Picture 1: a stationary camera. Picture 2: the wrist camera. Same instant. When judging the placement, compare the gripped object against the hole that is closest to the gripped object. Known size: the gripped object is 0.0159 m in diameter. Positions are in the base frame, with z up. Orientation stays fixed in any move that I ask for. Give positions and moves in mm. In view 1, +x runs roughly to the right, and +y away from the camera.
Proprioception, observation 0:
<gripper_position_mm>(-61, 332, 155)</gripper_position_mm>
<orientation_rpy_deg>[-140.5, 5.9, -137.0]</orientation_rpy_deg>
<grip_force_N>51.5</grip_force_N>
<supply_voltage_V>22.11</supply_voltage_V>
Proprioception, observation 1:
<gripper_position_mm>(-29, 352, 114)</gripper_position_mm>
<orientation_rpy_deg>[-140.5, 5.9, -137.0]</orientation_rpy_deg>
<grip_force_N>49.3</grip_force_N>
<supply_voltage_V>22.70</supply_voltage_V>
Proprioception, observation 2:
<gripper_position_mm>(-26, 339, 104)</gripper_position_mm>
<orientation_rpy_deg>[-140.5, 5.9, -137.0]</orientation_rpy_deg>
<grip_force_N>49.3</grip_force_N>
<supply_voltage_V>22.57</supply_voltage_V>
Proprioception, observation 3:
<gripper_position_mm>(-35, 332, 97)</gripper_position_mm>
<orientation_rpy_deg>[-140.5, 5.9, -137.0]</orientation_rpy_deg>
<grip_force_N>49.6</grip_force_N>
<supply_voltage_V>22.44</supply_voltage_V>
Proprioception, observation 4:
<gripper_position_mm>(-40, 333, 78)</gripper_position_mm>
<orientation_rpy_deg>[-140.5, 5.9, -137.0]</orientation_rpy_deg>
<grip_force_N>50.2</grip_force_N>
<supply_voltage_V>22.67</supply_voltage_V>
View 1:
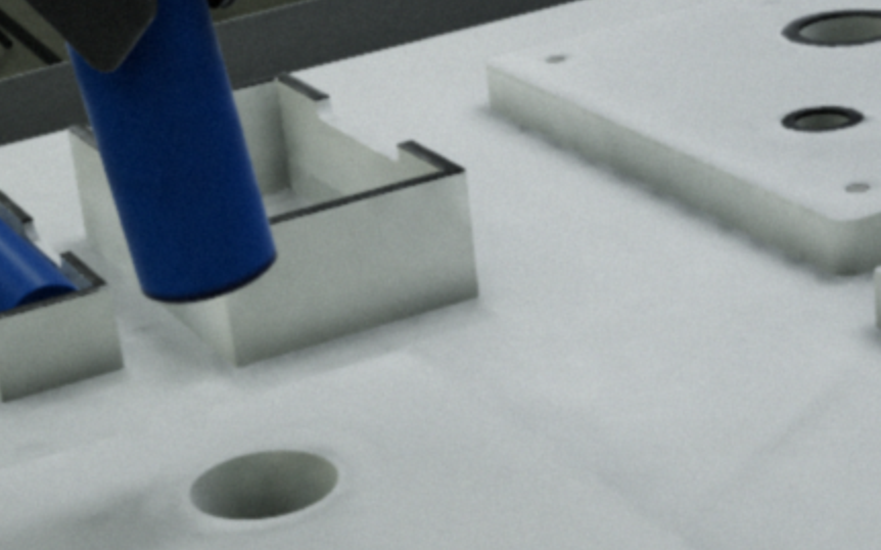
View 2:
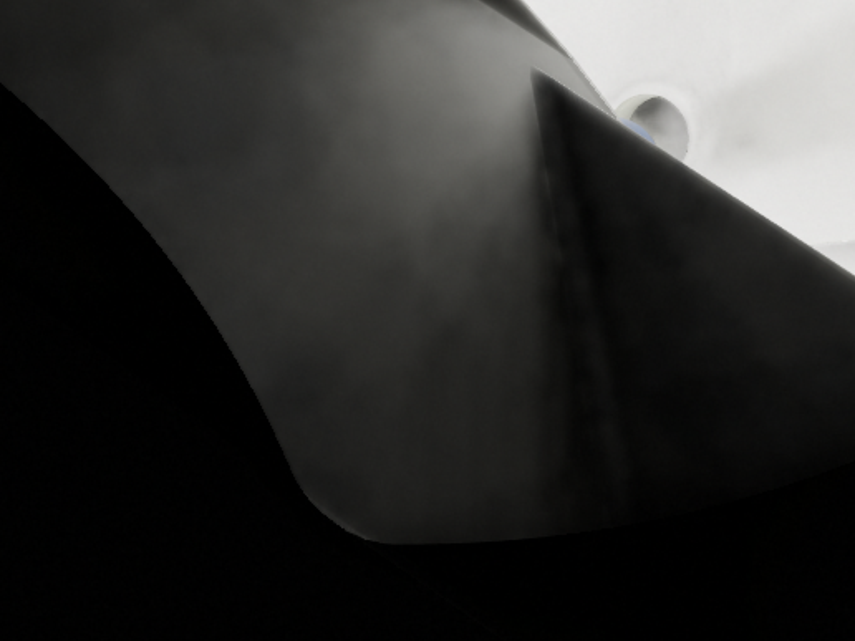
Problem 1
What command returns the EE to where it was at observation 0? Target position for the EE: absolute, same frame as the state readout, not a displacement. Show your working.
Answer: Now at (-40, 333, 78)
Move by (-21, -1, 77)
x: -40 - 21 = -61
y: 333 - 1 = 332
z: 78 + 77 = 155
Answer: (-61, 332, 155)
